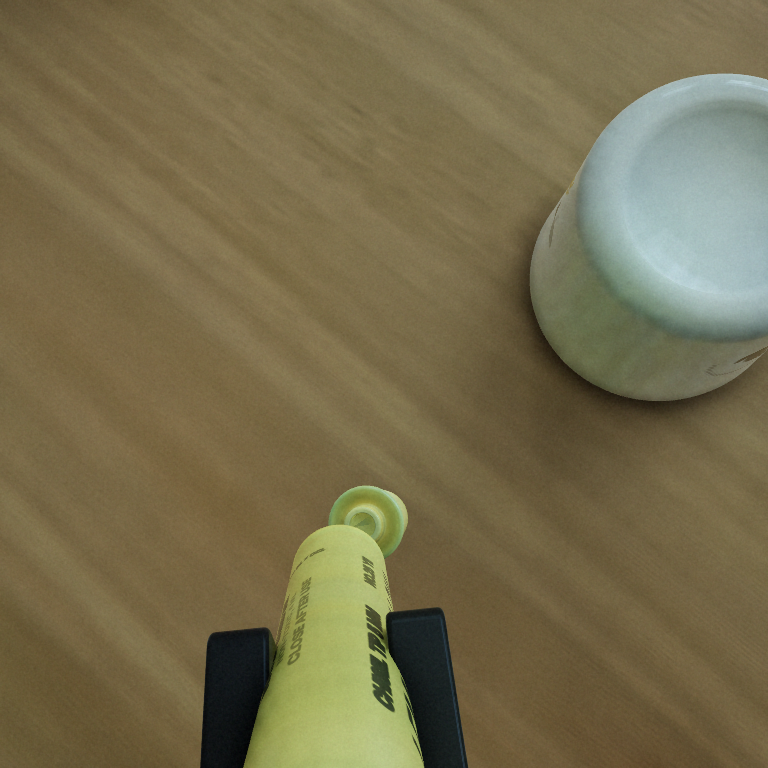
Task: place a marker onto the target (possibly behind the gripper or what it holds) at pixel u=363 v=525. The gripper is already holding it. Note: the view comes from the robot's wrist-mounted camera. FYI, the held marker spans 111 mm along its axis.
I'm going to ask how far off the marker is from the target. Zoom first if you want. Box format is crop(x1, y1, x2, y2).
crop(290, 470, 450, 630)
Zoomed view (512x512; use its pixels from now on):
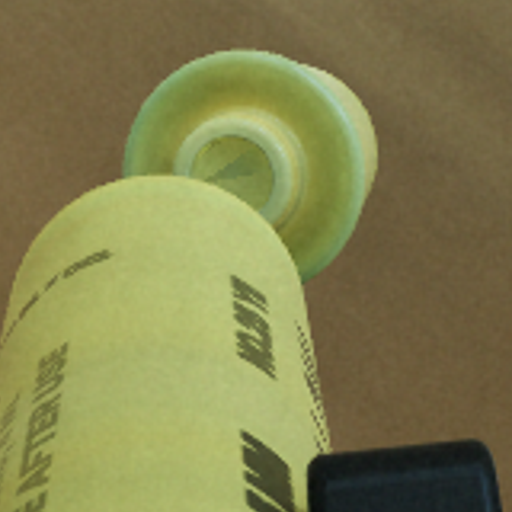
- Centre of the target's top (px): [234, 178]
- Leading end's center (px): [157, 317]
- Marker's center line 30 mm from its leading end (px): [153, 469]
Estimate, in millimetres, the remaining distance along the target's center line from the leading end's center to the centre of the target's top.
Unclear from nearly end-on: probably 23 to 42 mm. A look from the side would help.
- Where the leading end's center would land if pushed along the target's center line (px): [234, 265]
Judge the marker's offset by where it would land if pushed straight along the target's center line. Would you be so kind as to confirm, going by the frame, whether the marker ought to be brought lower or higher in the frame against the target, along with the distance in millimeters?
Higher, 6 mm
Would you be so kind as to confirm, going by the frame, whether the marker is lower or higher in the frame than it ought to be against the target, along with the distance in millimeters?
Lower, 6 mm
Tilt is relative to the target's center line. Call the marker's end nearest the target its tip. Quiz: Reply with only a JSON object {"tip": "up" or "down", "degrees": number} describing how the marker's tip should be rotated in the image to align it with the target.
{"tip": "down", "degrees": 6.7}
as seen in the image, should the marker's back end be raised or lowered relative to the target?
it should be raised.
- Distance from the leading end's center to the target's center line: 6 mm
